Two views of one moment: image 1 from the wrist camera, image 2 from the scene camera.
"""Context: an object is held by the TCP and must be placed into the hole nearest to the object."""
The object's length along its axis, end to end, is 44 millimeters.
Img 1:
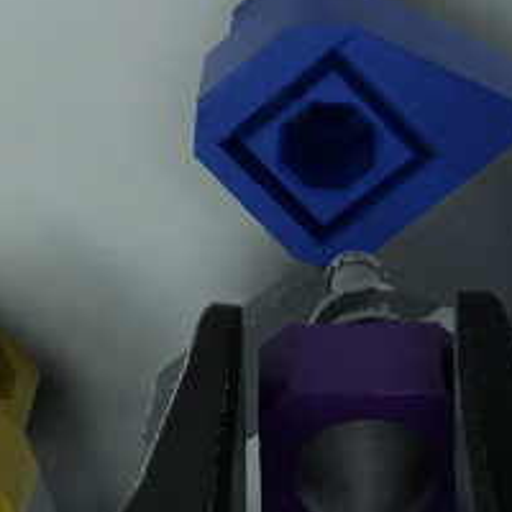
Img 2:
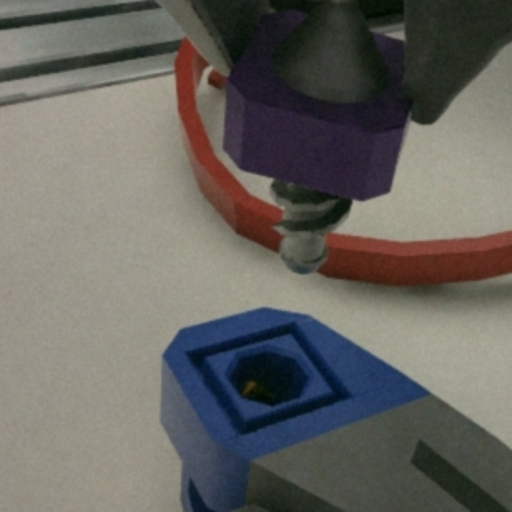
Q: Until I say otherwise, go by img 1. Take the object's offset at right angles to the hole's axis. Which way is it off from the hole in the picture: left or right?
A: Right

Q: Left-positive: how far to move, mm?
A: 3.0 mm

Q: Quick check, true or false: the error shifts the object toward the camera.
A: False

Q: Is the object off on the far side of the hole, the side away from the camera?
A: Yes

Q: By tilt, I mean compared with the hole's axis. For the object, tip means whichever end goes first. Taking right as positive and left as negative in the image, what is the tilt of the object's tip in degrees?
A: -2°

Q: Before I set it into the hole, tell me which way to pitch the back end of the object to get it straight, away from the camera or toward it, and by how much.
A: Toward the camera by 7°

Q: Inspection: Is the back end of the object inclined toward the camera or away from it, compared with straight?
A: The back end is inclined 7° away from the camera.
